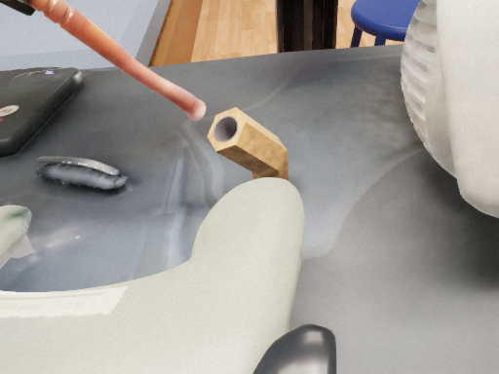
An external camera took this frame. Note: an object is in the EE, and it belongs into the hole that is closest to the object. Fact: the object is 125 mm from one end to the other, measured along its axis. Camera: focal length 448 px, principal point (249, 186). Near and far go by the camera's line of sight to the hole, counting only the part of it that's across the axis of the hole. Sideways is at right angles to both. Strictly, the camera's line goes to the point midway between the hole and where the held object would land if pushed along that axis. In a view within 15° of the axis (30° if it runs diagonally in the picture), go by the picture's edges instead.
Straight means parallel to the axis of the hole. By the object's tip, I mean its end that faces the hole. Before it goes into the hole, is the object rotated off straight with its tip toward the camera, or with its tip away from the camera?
It's rotated with its tip toward the camera.

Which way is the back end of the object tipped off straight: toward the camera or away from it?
The back end is tipped away from the camera.

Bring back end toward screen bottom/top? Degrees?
Toward screen bottom, 3°

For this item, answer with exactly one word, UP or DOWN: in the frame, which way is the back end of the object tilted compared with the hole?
UP
